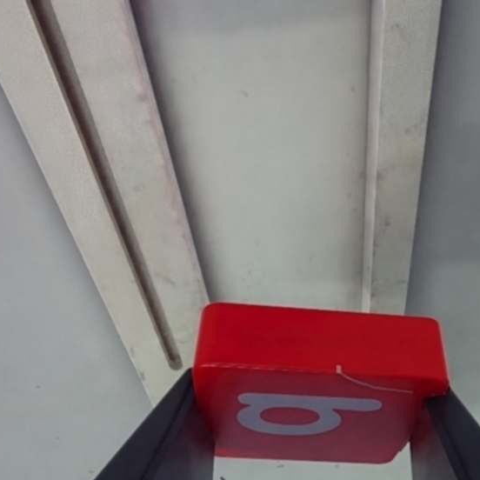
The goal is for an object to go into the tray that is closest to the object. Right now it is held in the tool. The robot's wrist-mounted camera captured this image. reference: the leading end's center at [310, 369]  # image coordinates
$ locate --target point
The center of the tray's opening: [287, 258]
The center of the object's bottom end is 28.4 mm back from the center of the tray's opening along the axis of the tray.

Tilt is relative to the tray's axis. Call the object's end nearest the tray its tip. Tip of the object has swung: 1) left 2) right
2

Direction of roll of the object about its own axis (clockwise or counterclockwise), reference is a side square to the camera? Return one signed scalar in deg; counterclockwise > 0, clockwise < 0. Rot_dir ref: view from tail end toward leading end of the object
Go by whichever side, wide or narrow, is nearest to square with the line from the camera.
-7

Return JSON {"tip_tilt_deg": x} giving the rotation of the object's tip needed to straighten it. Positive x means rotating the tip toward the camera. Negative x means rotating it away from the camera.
{"tip_tilt_deg": -9}

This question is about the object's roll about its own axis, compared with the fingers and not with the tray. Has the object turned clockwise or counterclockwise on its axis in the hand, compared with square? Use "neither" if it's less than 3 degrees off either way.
clockwise

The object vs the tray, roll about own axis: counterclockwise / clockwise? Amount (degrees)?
clockwise, 9 degrees

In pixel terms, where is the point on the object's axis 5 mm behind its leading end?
[310, 398]

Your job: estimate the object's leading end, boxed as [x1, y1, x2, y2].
[199, 298, 446, 416]

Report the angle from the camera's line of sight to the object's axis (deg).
61 degrees

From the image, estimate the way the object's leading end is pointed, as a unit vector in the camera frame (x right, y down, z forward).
[0.00, -0.84, 0.55]

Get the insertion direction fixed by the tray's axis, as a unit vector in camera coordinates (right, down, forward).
[-0.22, -0.69, 0.69]
